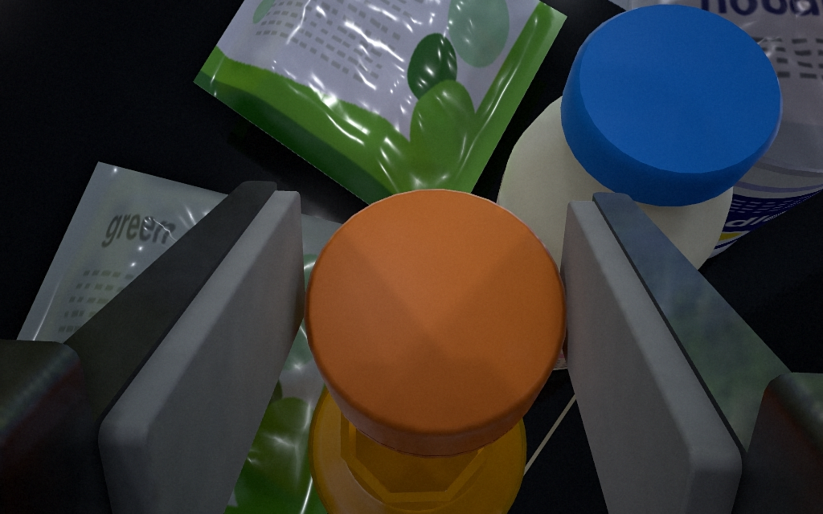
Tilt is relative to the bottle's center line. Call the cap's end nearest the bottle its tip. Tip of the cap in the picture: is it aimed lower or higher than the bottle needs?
lower

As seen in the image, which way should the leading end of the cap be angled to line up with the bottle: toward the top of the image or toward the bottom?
top

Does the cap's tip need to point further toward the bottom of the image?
No

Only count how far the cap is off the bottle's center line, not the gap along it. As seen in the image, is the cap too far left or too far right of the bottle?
Too far right

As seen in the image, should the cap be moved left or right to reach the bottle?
Left

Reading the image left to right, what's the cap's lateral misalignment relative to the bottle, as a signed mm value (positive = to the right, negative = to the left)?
+2.7 mm

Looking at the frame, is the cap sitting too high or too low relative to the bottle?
Too high

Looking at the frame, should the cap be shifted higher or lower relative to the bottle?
Lower
